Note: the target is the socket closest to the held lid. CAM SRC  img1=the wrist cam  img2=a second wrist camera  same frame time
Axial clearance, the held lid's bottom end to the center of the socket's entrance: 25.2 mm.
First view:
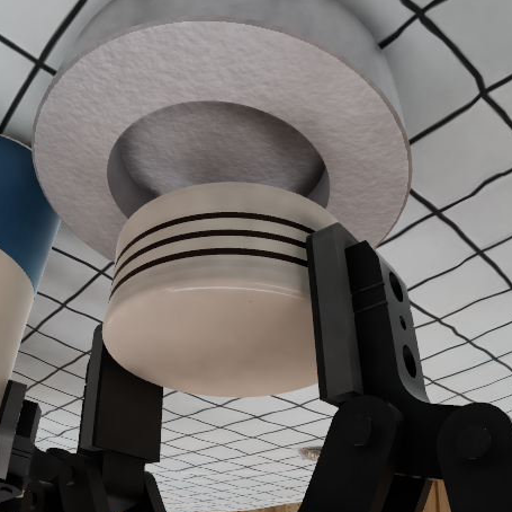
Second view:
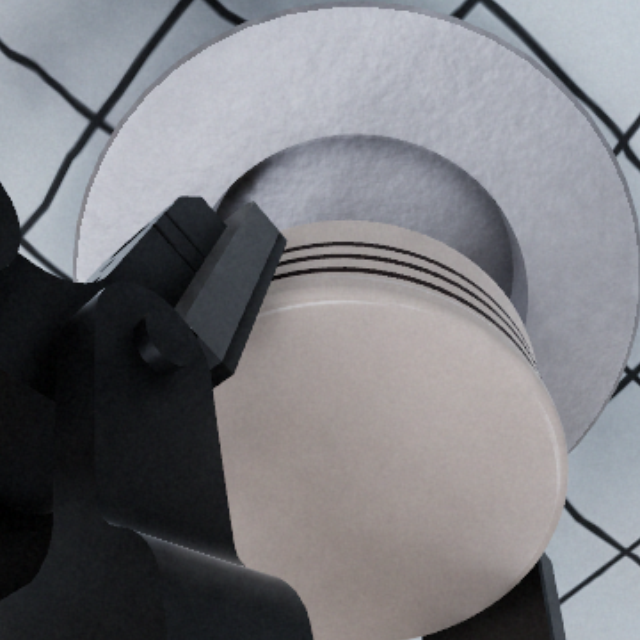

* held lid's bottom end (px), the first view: (233,263)
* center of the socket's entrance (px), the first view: (216,191)
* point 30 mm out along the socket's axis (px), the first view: (205,274)
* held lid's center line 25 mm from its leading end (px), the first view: (231,347)
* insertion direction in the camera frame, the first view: [0.07, -0.78, 0.63]
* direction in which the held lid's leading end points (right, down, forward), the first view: [0.00, -0.78, 0.62]
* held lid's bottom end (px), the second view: (348,401)
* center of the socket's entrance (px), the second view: (356,307)
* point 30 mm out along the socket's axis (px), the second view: (353,376)
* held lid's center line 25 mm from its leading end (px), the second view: (341,496)
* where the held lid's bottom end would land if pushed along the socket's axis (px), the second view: (351,341)
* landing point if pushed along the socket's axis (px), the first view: (240,194)
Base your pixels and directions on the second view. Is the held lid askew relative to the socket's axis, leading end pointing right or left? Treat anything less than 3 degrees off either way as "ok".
ok
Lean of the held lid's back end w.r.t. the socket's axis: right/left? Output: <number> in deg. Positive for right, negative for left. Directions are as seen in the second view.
-0.4
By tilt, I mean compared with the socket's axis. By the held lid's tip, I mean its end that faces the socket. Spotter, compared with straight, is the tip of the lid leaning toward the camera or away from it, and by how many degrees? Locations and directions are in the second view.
Toward the camera, 3.6°
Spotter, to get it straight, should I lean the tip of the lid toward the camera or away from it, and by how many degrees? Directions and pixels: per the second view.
Away from the camera, 3.6°
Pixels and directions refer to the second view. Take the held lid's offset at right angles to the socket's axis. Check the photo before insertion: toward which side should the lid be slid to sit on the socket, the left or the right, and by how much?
The right, 1 mm
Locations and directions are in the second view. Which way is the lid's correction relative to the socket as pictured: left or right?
Right
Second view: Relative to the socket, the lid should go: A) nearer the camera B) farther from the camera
A
